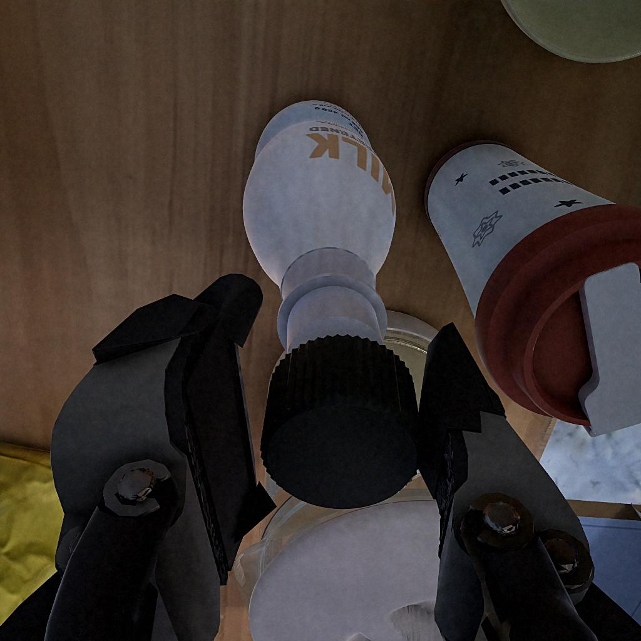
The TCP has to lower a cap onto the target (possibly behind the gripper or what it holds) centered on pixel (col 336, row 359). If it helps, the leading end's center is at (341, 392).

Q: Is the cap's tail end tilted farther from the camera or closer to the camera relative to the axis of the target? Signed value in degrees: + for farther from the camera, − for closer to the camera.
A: +4
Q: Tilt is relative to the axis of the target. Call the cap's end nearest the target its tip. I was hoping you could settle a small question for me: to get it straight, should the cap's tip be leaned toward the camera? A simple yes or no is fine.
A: No
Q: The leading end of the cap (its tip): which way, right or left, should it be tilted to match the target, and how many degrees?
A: Left, 4°
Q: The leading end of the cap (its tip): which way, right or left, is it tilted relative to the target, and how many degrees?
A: Right, 4°
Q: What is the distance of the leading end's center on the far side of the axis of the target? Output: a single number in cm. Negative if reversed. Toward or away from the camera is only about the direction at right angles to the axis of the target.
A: -0.8
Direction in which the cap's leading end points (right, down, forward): [0.03, -0.56, 0.83]
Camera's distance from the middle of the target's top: 15.2 cm
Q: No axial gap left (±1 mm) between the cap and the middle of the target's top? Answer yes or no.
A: No
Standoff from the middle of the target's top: 2.5 cm
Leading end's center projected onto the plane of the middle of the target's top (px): (334, 333)
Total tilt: 6°
